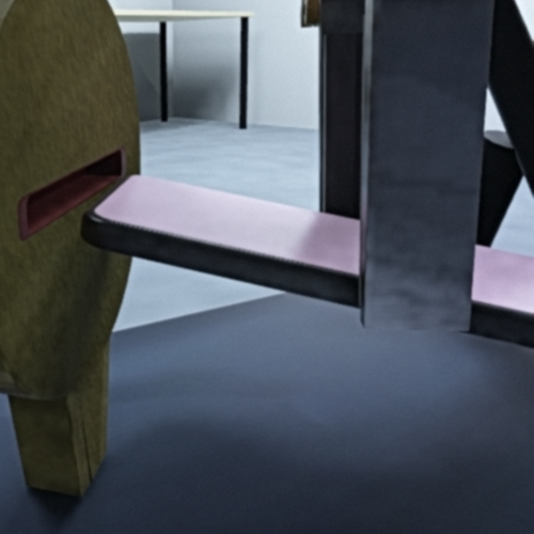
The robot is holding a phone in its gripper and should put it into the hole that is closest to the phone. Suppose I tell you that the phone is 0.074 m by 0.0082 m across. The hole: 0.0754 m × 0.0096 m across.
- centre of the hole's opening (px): (83, 184)
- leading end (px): (104, 201)
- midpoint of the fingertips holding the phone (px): (373, 295)
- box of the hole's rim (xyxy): [27, 151, 121, 229]
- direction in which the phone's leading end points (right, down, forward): [-0.97, -0.21, 0.14]
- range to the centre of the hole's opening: 19.2 cm
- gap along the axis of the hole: 4.1 mm
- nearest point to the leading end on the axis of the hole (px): (96, 184)
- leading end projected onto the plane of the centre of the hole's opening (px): (91, 201)

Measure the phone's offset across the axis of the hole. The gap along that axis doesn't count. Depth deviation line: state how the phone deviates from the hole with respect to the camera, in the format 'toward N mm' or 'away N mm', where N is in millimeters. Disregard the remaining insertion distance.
away 7.7 mm

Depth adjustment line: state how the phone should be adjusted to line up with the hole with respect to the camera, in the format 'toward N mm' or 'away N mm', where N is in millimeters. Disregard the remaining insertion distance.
toward 7.7 mm

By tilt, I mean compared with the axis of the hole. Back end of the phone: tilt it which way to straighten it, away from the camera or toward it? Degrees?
Toward the camera, 9°

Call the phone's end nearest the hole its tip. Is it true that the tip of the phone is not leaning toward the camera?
No

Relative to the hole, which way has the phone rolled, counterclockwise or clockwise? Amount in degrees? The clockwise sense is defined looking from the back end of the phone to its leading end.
clockwise, 3 deg

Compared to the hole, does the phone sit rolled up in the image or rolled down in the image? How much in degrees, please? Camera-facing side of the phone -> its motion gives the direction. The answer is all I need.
up, 3 deg

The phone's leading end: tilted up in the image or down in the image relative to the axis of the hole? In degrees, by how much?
up, 9 deg

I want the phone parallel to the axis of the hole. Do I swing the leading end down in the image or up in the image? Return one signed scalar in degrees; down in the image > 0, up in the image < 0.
+9
